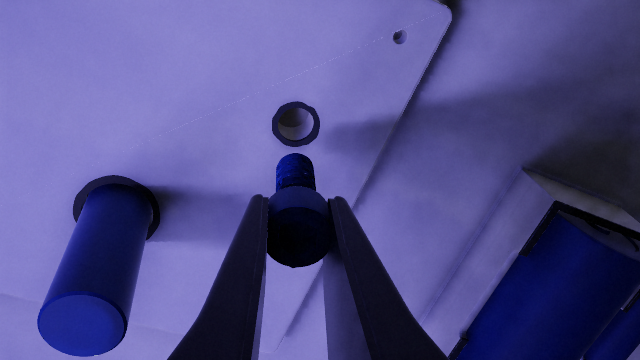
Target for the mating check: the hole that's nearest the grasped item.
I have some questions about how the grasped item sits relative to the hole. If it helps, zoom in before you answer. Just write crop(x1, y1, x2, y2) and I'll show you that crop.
crop(220, 50, 420, 250)
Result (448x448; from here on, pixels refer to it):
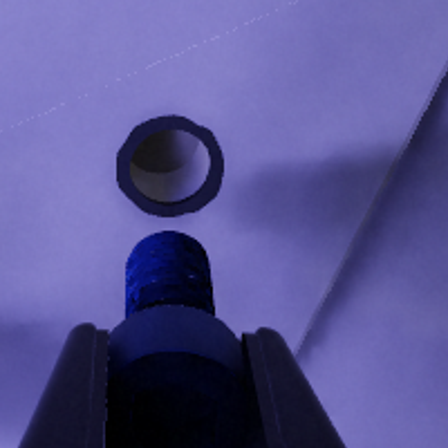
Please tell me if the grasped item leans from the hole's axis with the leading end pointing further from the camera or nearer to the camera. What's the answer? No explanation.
Further
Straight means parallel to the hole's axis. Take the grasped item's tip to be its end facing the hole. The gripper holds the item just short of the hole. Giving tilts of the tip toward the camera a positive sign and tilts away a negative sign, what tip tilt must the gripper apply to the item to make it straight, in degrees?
+2°
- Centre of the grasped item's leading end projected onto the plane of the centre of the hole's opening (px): (150, 197)
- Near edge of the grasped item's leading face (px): (157, 228)
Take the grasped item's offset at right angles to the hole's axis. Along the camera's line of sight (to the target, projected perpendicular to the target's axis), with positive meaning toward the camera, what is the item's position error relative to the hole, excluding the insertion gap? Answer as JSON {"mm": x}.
{"mm": -2.7}
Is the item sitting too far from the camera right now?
Yes
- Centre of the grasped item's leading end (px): (168, 266)
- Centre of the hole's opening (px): (170, 168)
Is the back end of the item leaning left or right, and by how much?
Left, 6°
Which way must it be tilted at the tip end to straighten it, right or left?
left
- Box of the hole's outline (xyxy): [129, 129, 210, 205]
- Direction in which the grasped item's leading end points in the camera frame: [-0.04, -0.45, 0.89]
